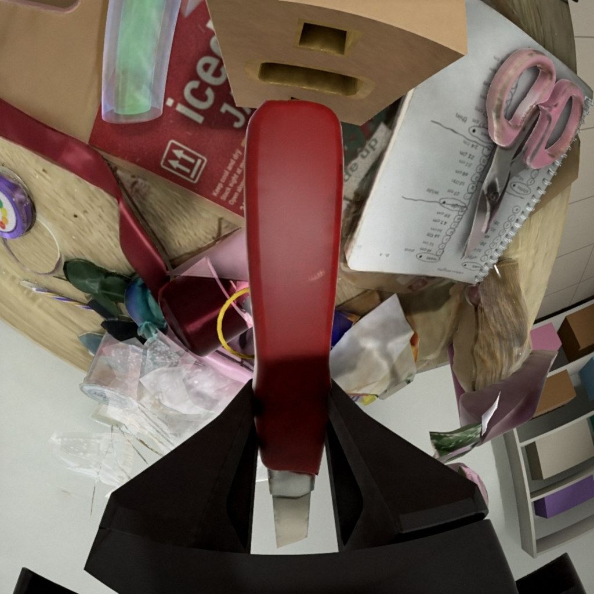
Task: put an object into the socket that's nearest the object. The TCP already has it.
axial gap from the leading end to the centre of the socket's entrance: 8.7 mm
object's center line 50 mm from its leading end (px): (292, 267)
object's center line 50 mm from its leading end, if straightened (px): (271, 265)
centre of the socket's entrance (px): (309, 79)
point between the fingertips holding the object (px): (290, 389)
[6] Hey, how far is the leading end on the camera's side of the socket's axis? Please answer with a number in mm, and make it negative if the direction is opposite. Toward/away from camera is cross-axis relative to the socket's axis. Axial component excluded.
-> -0.9
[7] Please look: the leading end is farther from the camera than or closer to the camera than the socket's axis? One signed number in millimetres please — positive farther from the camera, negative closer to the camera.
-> 0.9
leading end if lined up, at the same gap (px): (305, 104)
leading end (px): (293, 103)
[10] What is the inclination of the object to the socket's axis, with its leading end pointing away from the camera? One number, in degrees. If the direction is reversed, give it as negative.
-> 1
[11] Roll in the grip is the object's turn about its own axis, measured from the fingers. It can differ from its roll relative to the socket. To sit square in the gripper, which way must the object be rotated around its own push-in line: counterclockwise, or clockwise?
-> It must be rotated counterclockwise, by 11 degrees.
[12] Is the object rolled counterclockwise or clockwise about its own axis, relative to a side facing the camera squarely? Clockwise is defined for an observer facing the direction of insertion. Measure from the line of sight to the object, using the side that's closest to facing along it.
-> clockwise
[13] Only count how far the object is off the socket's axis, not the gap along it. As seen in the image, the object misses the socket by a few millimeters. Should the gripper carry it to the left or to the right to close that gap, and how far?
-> To the right, 3.5 mm
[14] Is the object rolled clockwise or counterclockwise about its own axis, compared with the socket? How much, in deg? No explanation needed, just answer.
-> clockwise, 7°
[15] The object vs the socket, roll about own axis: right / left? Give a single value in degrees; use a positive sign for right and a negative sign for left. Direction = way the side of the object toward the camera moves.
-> 7
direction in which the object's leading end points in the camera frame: [0.01, -0.96, -0.28]
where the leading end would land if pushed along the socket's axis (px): (297, 78)
